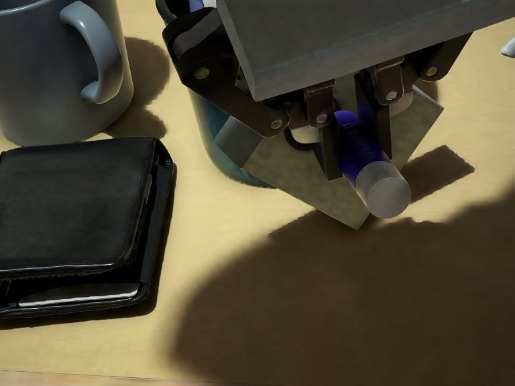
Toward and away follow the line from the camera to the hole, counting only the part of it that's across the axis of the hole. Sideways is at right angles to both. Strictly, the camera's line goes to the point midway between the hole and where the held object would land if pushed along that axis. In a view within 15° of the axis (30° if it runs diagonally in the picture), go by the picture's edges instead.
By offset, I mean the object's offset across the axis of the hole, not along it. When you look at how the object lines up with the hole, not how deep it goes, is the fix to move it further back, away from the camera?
No
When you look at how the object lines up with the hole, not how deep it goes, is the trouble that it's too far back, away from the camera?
Yes
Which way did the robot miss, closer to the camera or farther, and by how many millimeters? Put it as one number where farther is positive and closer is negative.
+9.7 mm
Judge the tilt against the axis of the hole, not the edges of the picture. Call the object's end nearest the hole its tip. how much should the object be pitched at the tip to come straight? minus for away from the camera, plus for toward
+13°
